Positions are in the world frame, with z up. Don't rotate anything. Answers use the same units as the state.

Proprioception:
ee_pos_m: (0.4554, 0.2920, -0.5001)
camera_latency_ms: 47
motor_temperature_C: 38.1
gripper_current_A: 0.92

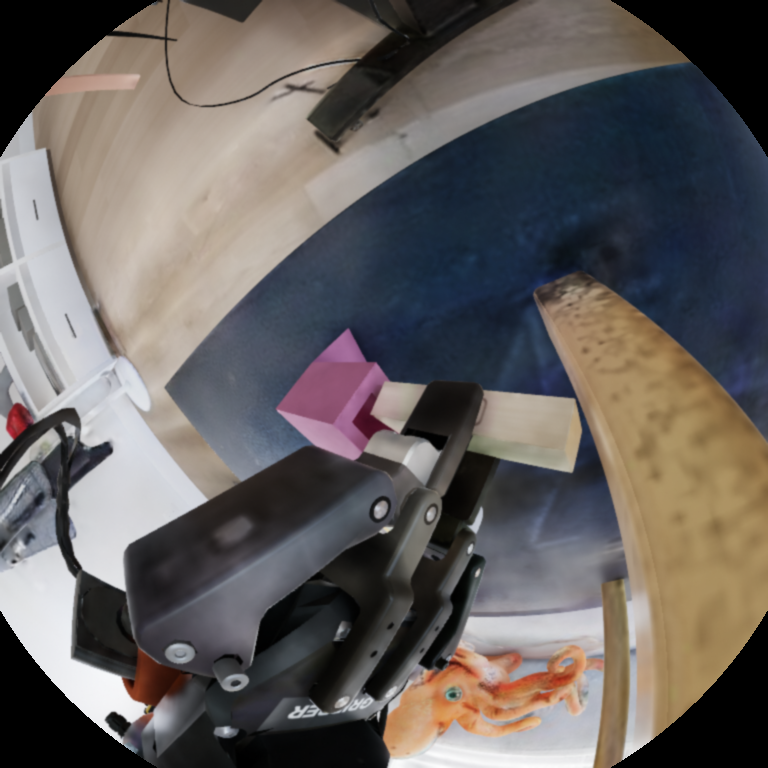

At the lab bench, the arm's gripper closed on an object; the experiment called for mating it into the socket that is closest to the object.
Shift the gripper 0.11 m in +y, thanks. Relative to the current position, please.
(0.0000, 0.1100, 0.0000)
